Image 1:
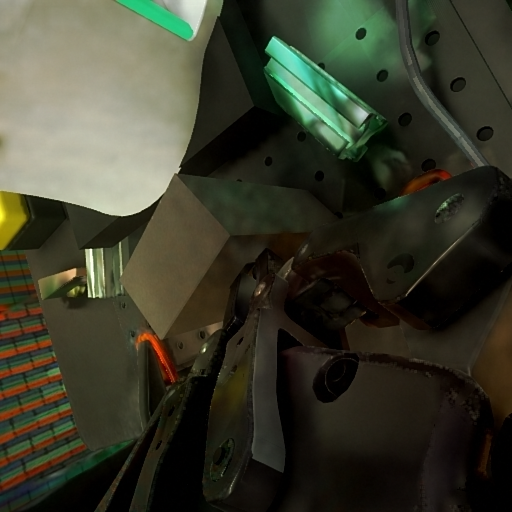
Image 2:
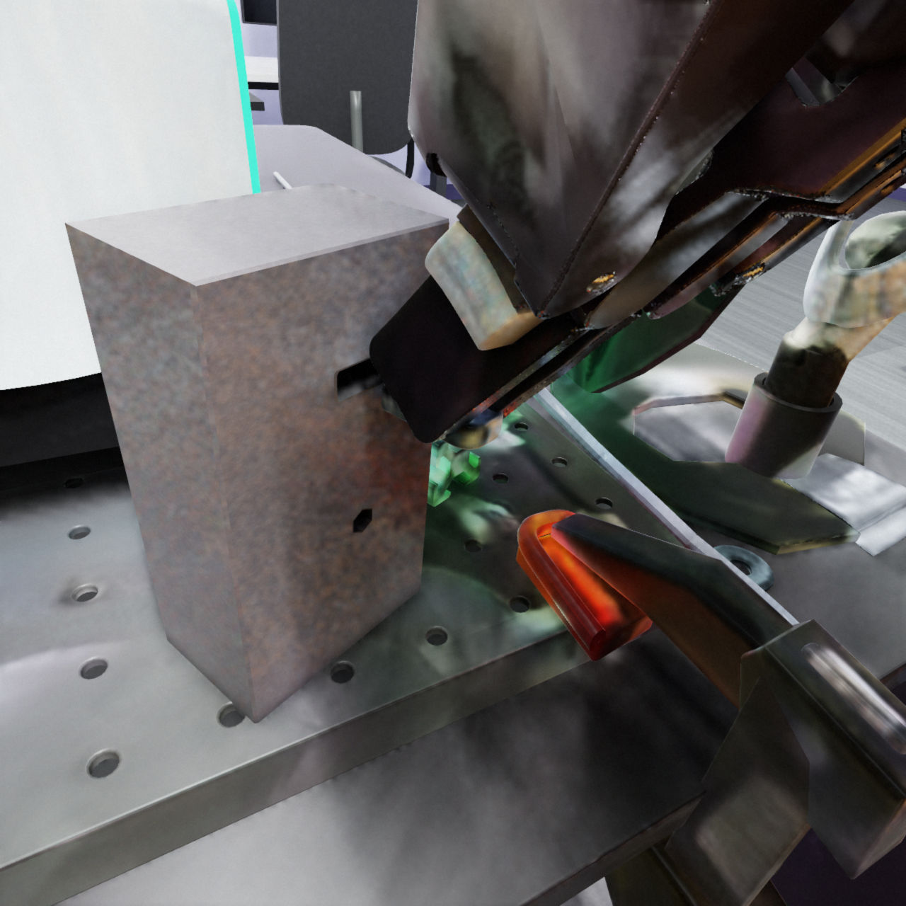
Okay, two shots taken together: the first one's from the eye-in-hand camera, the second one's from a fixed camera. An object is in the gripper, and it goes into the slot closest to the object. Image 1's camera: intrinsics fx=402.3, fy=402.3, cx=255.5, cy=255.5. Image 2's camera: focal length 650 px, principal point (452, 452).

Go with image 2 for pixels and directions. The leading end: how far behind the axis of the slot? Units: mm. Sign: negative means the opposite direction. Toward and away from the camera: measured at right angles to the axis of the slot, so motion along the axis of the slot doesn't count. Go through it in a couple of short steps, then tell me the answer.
Image 2: leading end at (394, 385), slot at (363, 376)
Image 1: leading end at (259, 262), slot at (242, 275)
Let g be the gap along the axis, d the offset away from image 2's camera, and s the offset downward in image 2
s ≈ -0.9 mm
In image 2 it looks 6.3 mm out along the axis: 0.78 g + 0.62 d = 6.3
In image 1 it looks 8.9 mm across the axis (right is positive): 1.0 d - 0.07 s = 8.9
Solving: g = 1.1 mm, d = 8.8 mm
Answer: 8.8
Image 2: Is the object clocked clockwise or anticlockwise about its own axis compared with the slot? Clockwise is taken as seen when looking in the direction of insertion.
clockwise
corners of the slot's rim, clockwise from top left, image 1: (245, 264), (255, 262), (238, 286), (229, 288)
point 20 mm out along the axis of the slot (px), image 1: (273, 311)
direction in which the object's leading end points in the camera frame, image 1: [-0.61, -0.69, 0.40]
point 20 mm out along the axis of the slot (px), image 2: (445, 416)
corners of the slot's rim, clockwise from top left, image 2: (336, 372), (388, 350), (388, 379), (337, 402)
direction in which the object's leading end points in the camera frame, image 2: [-0.77, -0.40, 0.49]
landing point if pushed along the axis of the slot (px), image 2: (390, 384)
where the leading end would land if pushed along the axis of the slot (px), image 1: (258, 260)
